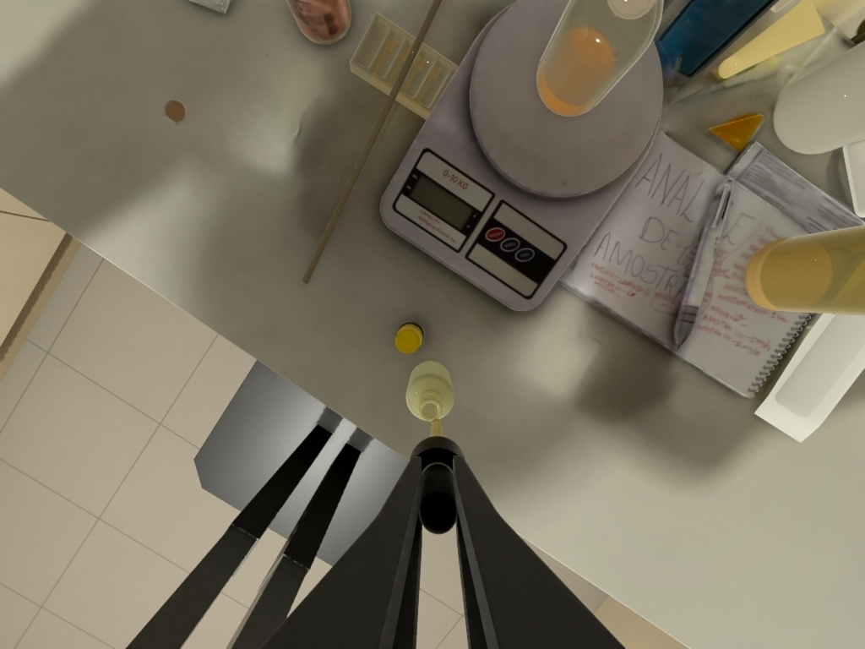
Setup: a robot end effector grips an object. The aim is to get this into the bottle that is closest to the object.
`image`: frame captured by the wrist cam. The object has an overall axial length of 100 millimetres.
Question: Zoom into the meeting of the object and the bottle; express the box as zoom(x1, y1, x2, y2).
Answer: zoom(370, 380, 470, 480)
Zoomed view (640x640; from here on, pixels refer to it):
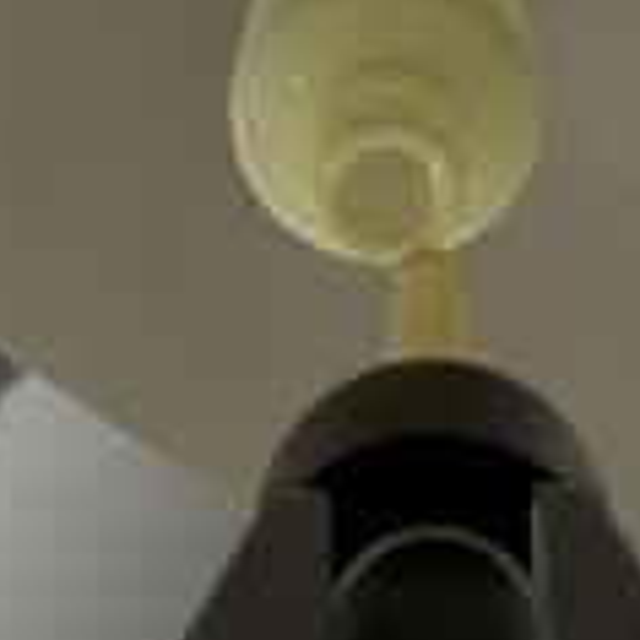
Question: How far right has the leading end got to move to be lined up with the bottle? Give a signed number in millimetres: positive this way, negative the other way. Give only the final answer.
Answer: -3.9
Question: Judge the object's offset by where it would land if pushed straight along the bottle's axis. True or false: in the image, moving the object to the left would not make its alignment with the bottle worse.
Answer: True
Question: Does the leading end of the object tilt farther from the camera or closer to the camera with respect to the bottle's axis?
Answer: farther
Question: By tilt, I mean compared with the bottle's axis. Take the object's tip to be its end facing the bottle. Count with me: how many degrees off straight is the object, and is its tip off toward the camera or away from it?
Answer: 9 degrees, away from the camera.
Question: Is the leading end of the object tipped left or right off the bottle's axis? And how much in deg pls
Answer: right, 1°
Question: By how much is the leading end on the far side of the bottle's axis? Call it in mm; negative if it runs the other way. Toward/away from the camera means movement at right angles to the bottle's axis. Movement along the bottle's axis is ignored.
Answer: -4.2
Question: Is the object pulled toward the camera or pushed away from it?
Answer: pulled
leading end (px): [426, 267]
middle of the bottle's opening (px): [388, 194]
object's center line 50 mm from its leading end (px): [431, 469]
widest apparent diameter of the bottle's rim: 100 px
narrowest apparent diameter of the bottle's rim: 95 px
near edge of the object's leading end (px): [426, 238]
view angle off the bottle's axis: 22°
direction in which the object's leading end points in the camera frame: [0.01, 0.05, 1.00]
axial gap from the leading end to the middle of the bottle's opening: 28.5 mm
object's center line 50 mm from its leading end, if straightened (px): [441, 573]
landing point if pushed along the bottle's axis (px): [421, 157]
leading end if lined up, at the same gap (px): [388, 310]
